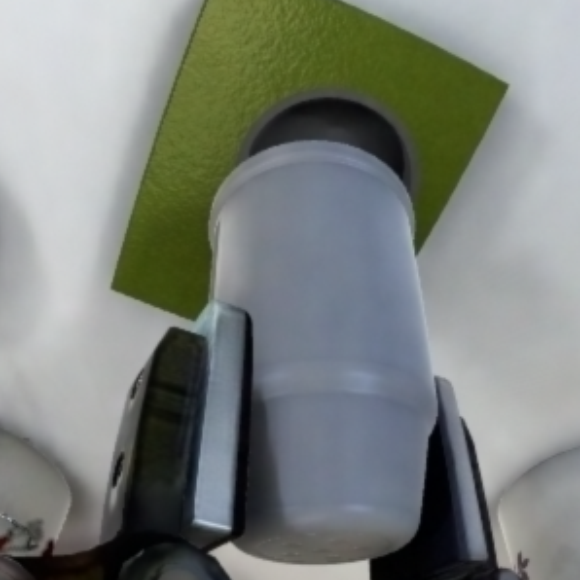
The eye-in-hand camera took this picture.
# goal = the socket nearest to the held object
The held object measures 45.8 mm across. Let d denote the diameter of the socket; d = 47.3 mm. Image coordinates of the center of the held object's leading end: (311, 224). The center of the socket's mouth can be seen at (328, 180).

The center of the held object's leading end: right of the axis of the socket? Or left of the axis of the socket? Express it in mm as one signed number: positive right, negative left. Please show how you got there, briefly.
Leading end at (311, 224), socket at (328, 180)
Gap along the axis ≈ 30.3 mm
Pushed straight in, it lands at (310, 179)
Its miss has a component of 18.2 px left
Scale that way ≈ 3.56 px/mm
Offset = 18.2 / 3.56 = 5.1 mm
Final answer: -5.1
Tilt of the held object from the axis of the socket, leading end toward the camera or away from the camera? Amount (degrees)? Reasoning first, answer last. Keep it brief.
Leading end at (311, 224)
50 mm back along its center line: (319, 425)
If it were straight, that would be at (315, 369)
The difference has a component of 65.7 px away from the camera
At about 4.66 px/mm, that's 65.7 / 4.66 = 14.1 mm
Its rear end leans asin(14.1 / 50) = 16° that way, so its leading end points toward the camera
Final answer: Toward, 16°
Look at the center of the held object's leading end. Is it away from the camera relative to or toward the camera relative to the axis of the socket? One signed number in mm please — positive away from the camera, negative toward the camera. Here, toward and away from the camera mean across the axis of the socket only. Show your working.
Leading end at (311, 224), socket at (328, 180)
Gap along the axis ≈ 30.3 mm
Pushed straight in, it lands at (310, 179)
Its miss has a component of 2.1 px toward the camera
Scale that way ≈ 3.35 px/mm
Offset = 2.1 / 3.35 = 0.6 mm
Final answer: -0.6
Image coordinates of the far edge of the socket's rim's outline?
(333, 254)
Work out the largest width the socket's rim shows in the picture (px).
167 px
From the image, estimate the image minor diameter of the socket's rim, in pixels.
157 px
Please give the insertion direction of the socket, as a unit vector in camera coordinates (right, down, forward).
[0.04, -0.42, 0.90]
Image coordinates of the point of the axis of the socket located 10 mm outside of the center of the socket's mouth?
(330, 193)
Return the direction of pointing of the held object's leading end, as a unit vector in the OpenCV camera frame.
[0.01, -0.66, 0.75]
